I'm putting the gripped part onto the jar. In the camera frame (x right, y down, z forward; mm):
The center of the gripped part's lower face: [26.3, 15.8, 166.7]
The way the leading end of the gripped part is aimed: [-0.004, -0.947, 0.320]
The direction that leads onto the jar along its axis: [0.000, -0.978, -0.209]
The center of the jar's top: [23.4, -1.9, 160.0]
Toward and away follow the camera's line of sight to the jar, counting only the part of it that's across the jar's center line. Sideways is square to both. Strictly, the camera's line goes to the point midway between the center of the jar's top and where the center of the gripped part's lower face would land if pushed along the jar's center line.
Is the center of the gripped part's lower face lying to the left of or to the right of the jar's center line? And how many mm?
2 mm right
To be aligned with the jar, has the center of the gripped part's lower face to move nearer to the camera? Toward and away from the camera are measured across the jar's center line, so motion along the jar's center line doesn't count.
yes
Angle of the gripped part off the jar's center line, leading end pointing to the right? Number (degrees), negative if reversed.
-4.8
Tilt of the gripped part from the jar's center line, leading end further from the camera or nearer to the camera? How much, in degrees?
30.4° further
